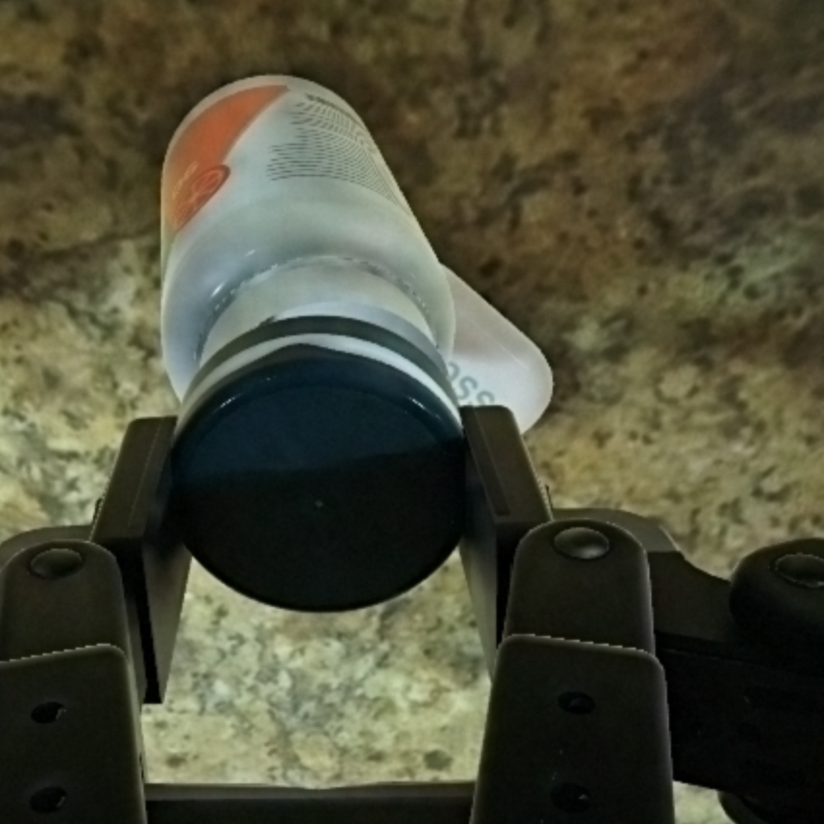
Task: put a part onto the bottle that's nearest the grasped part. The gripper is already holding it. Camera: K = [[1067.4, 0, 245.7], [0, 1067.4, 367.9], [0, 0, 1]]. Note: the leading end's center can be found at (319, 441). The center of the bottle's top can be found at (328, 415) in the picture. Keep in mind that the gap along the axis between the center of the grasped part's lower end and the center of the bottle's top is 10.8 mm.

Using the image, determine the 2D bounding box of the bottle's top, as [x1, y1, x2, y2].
[202, 302, 452, 515]
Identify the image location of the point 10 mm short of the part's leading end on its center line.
(319, 482)
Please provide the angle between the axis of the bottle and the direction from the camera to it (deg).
34
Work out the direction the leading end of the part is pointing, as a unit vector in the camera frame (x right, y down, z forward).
[0.06, -0.50, 0.87]
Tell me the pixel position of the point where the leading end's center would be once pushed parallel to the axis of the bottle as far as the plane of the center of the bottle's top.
(310, 400)
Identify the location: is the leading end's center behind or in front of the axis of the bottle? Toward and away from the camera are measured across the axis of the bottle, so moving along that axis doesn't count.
In front
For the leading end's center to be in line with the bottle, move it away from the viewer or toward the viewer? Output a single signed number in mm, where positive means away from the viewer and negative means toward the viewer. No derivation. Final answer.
+3
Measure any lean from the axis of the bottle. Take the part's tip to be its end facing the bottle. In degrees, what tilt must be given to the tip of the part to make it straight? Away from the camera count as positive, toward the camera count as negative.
-2°
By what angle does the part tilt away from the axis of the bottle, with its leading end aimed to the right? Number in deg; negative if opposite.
+6
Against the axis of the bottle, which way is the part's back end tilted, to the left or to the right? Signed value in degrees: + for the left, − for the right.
+6
